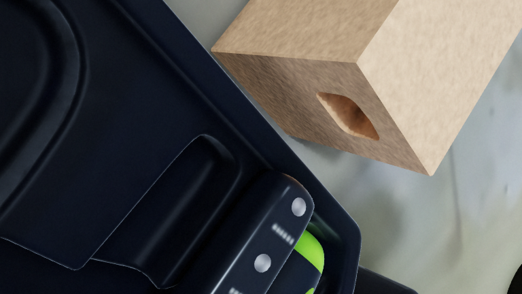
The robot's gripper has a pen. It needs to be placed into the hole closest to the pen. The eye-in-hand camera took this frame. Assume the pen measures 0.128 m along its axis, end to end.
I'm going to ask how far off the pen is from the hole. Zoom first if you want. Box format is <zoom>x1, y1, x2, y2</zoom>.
<zoom>200, 4, 490, 294</zoom>
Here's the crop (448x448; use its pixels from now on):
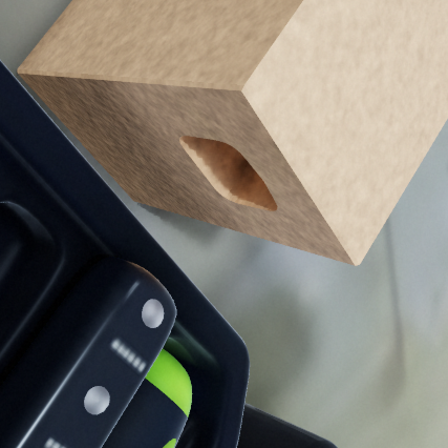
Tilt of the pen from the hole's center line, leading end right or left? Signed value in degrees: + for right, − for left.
-1
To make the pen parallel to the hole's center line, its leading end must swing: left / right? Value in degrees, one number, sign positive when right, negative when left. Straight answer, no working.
1
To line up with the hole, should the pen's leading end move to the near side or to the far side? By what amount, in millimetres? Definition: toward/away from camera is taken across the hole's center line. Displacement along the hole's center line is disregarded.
near side, 2.5 mm
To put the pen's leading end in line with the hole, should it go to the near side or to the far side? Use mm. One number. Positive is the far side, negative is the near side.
-2.5
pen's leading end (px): (146, 274)
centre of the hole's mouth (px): (229, 174)
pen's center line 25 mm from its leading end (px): (53, 414)
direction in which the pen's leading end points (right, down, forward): [0.56, -0.80, 0.22]
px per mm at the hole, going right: 6.4
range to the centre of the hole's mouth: 11.0 cm
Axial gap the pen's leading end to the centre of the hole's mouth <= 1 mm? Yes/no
no
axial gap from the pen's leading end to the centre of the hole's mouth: 20.1 mm
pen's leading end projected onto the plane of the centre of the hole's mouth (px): (216, 172)
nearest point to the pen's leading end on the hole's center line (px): (159, 278)
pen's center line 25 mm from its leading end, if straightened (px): (52, 413)
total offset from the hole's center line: 3.1 mm
